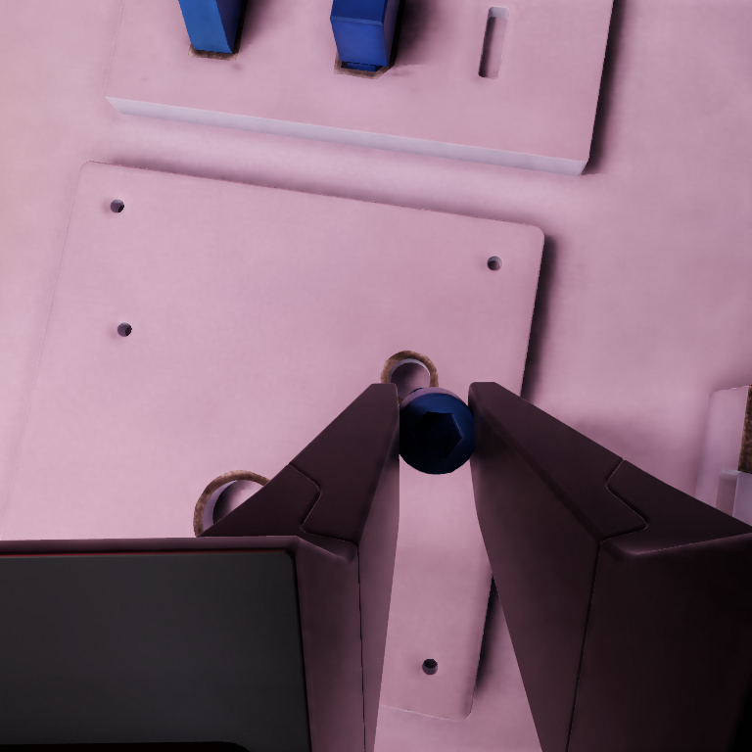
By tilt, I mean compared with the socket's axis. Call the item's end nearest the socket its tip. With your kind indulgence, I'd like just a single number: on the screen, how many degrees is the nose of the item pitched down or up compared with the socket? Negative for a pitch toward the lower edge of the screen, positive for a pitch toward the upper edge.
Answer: +11°
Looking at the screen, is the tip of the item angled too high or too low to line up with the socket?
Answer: Too high
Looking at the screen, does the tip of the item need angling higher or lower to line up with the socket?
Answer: Lower
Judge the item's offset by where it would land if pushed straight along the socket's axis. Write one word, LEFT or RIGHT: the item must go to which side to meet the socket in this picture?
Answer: LEFT
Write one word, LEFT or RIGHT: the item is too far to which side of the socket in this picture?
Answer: RIGHT
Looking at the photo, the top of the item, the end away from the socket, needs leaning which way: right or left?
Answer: left
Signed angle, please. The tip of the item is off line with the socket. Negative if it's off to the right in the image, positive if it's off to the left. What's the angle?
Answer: 5°
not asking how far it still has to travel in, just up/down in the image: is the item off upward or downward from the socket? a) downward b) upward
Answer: a
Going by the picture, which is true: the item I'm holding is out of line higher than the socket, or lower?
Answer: lower
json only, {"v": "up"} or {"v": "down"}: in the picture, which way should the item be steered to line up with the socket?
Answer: {"v": "up"}
